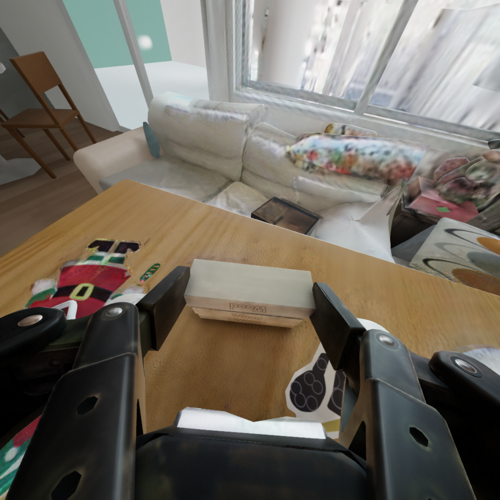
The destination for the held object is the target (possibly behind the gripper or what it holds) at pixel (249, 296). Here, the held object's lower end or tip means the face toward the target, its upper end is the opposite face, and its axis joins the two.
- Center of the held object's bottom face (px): [249, 293]
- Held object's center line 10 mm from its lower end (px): [250, 285]
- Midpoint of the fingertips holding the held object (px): [250, 282]
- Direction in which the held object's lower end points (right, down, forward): [-0.08, 0.66, 0.75]
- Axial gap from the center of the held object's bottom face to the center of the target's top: 10 mm
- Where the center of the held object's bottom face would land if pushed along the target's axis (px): [248, 299]

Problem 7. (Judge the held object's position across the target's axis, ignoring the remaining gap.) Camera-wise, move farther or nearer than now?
Farther

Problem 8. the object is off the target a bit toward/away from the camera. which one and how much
toward, 2 mm

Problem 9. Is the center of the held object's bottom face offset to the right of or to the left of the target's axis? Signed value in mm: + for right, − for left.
0

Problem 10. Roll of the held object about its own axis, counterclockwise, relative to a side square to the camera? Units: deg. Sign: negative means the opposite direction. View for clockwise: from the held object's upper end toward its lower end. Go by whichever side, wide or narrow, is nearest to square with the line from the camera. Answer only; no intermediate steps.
4

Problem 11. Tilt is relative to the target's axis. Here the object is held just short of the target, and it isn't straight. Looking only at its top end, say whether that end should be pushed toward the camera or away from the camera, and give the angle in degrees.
Toward the camera, 5°

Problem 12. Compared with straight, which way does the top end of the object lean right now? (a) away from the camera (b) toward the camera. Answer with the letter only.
a
